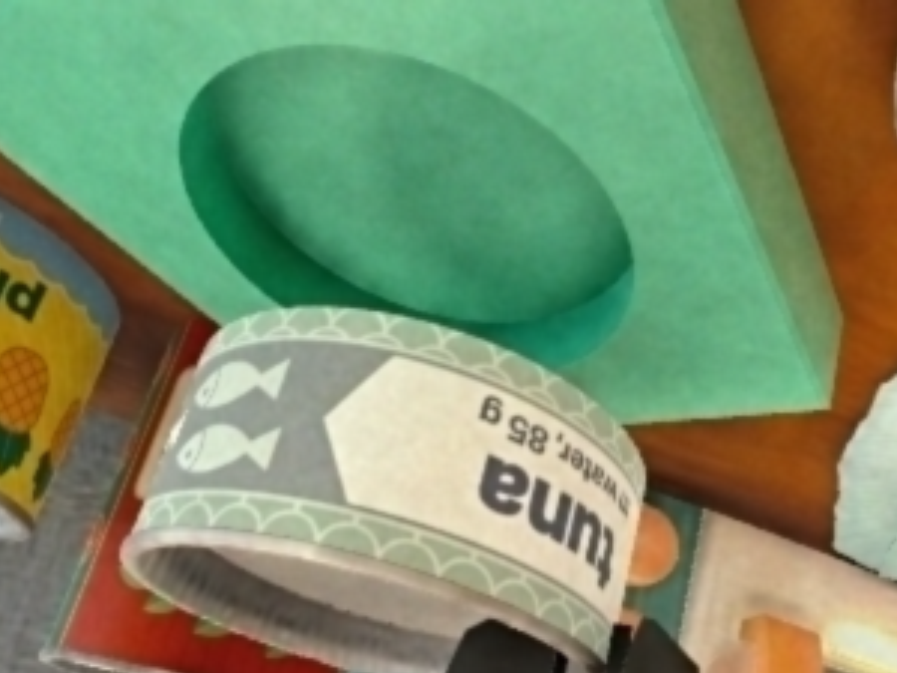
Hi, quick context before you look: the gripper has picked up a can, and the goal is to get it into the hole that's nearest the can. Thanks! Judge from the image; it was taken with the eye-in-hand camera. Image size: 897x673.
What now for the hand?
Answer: Move the can 1.06 cm to the left and 0.59 cm toward the viewer. Then slide it straight in.
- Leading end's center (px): x=424, y=444
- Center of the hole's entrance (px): x=407, y=250
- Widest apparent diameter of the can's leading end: 462 px
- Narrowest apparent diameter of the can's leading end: 195 px
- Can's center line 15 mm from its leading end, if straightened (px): x=396, y=537
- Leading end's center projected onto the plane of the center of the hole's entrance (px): x=467, y=296
